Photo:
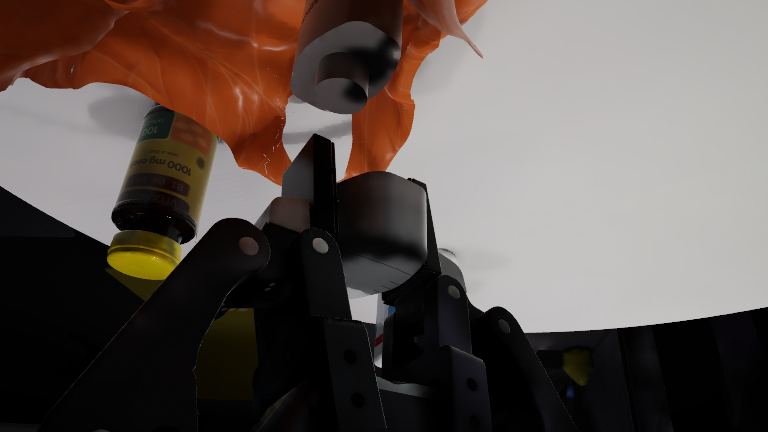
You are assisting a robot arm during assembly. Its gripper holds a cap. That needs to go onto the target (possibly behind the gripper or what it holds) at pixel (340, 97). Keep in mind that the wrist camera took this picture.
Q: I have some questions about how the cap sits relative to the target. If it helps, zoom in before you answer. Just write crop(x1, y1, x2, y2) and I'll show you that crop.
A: crop(200, 0, 510, 310)
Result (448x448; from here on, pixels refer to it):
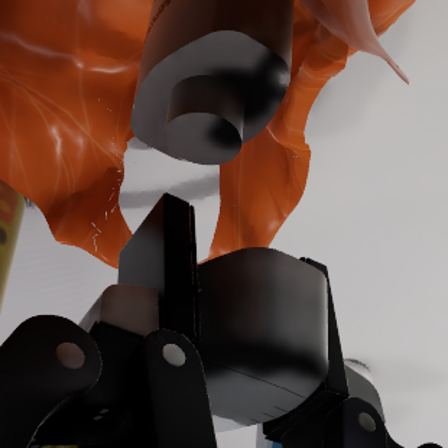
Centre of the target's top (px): (202, 140)
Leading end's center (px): (232, 305)
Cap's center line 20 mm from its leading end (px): (227, 390)
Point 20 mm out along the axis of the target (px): (195, 210)
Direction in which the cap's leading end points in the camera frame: [0.03, -0.86, 0.52]
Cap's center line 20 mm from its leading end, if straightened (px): (225, 391)
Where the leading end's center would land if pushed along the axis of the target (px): (243, 162)
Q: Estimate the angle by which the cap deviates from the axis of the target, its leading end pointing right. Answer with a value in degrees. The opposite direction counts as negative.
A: -1
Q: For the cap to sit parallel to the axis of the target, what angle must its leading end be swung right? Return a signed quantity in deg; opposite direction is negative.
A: 1
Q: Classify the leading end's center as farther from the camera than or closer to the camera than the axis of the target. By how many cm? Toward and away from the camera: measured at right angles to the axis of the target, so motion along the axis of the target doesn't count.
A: Farther, 0.61 cm
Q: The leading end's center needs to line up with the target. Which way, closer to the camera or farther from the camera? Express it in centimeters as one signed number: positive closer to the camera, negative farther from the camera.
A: 0.61
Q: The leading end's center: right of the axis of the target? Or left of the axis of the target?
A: Right
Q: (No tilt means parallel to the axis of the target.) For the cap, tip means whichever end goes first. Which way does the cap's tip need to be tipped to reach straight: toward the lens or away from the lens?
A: Toward the lens, by 2°.
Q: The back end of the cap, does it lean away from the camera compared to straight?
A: No
